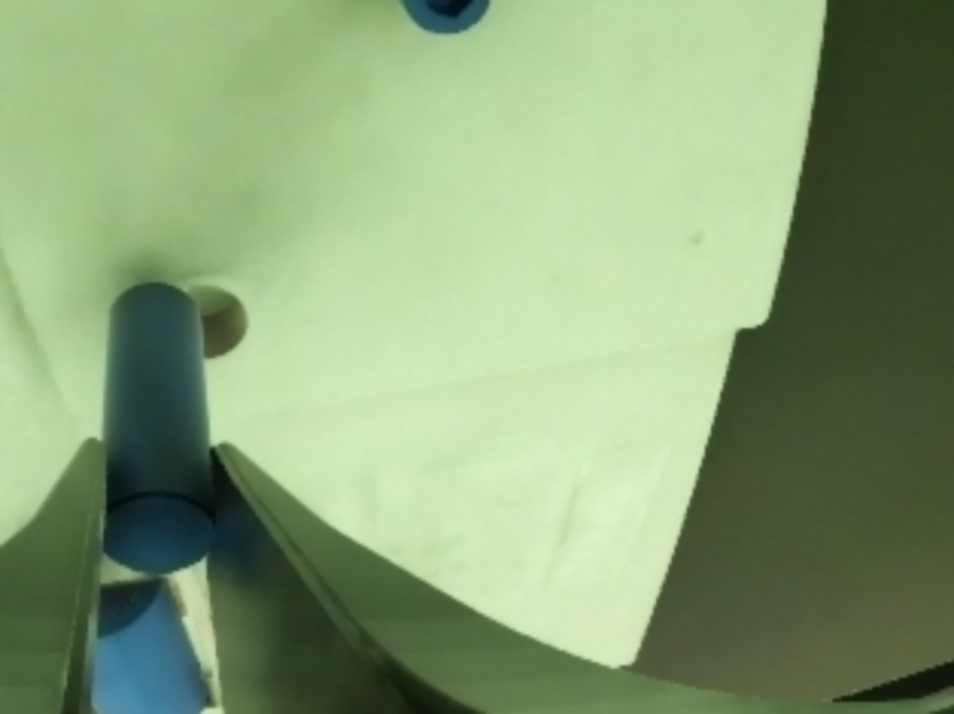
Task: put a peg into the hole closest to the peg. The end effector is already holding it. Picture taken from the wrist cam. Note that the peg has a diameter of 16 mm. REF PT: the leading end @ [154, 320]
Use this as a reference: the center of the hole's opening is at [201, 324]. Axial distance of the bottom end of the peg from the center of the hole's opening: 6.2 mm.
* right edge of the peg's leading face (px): [200, 318]
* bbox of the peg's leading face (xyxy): [108, 281, 200, 357]
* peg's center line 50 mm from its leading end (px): [157, 536]
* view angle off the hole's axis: 37°
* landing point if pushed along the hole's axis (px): [154, 299]

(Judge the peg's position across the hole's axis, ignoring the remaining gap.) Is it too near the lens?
Yes

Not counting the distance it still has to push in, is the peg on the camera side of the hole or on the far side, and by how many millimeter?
On the camera side, 6.0 mm.

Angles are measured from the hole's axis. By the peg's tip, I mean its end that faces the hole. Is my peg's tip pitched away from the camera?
Yes.

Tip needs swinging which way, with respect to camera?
Toward the camera.
